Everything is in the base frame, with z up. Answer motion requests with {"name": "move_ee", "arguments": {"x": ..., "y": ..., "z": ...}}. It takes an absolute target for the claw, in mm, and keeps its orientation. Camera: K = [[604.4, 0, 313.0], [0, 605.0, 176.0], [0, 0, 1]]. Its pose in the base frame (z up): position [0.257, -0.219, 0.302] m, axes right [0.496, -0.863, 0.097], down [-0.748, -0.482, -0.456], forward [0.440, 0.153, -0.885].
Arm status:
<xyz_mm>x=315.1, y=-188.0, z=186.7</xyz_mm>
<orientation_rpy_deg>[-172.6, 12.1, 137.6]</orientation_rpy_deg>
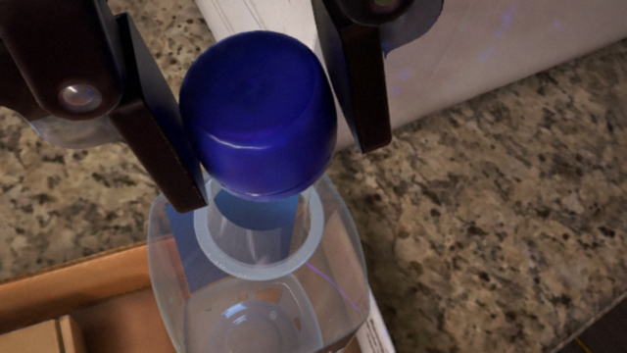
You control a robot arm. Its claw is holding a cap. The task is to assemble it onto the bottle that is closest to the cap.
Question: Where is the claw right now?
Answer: x=315.1, y=-188.0, z=186.7
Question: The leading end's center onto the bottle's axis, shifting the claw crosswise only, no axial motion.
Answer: {"name": "move_ee", "arguments": {"x": 308.1, "y": -190.2, "z": 186.7}}
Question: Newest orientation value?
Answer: [-172.6, 12.1, 137.6]
